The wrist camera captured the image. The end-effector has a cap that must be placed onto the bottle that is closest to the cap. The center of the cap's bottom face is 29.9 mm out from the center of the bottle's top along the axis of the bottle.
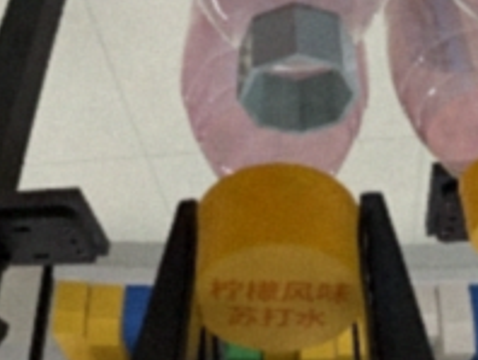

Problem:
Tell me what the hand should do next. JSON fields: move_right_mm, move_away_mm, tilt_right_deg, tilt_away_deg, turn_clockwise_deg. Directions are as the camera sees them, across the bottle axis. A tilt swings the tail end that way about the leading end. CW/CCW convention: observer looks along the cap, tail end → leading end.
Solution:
{"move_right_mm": 4.9, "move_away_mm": -2.2, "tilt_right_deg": 0, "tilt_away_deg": 13, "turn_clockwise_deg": 0}
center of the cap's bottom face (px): [277, 226]
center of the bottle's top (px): [299, 97]
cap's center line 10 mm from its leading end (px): [278, 266]
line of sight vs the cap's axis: 45.3°
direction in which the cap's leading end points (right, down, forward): [0.00, -0.65, 0.76]
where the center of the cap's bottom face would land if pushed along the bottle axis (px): [276, 105]
